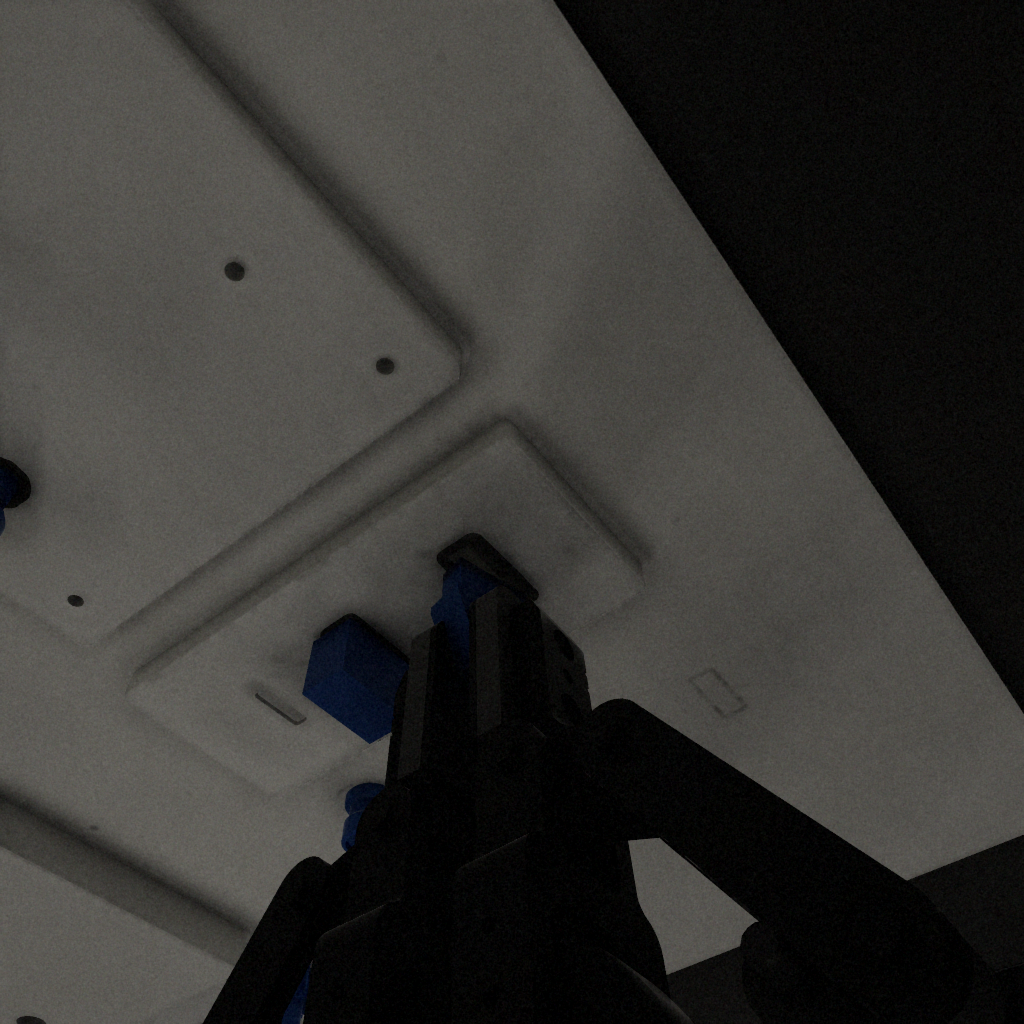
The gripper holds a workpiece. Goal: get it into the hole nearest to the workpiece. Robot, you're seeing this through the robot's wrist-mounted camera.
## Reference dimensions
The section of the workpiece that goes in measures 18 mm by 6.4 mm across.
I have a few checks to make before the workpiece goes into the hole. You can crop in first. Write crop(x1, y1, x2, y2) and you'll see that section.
crop(430, 500, 600, 670)
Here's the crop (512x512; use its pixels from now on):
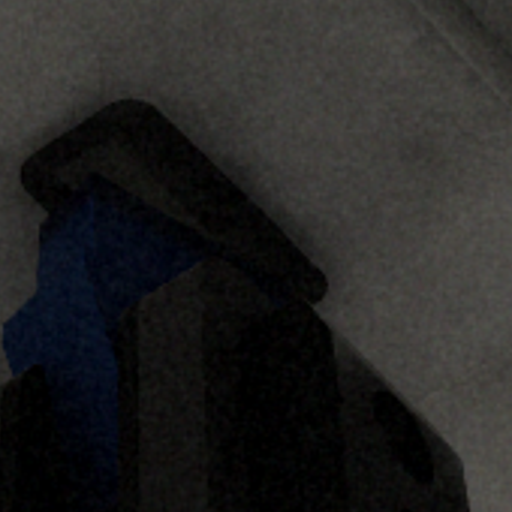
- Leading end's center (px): (166, 256)
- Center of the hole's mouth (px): (176, 231)
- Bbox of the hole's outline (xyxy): [49, 123, 299, 334]
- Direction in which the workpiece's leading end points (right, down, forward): [-0.03, -0.59, 0.80]
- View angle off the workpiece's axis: 41.0°
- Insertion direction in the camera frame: [-0.03, -0.59, 0.81]
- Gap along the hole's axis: 0.04 cm
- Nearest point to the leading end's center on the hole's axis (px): (176, 235)
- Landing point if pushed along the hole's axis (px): (165, 253)

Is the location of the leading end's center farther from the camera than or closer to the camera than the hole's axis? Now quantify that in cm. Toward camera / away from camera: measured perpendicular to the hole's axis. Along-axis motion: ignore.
Farther, 0.20 cm

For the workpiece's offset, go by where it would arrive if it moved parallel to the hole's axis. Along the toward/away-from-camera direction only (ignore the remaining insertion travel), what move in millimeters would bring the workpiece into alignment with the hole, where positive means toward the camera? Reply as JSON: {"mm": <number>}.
{"mm": 2.0}

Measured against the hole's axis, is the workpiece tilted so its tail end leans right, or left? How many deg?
Right, 0.4°

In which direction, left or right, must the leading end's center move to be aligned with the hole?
Right

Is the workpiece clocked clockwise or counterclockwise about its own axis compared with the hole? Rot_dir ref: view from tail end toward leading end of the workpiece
Counterclockwise
